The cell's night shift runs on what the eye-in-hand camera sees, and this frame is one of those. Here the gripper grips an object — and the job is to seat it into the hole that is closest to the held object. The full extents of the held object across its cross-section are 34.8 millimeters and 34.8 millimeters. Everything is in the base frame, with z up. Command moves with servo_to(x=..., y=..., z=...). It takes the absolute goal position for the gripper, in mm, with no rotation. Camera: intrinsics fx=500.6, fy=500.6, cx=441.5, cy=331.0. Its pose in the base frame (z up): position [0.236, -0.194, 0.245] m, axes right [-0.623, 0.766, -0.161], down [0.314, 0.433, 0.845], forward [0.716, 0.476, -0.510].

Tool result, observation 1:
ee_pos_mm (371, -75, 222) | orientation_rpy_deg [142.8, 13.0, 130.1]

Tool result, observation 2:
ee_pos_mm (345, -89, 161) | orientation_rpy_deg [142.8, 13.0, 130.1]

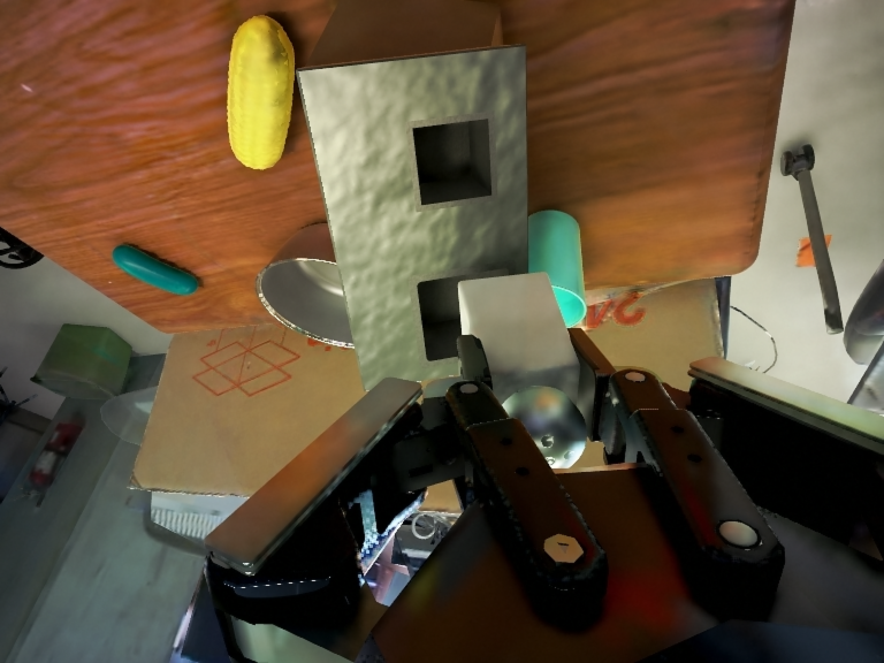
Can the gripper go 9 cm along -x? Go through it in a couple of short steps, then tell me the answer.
Now at (345, -89, 161)
Move by (-90, 0, 0)
x: 345 - 90 = 255
y: -89 + 0 = -89
z: 161 + 0 = 161
Answer: servo_to(x=255, y=-89, z=161)
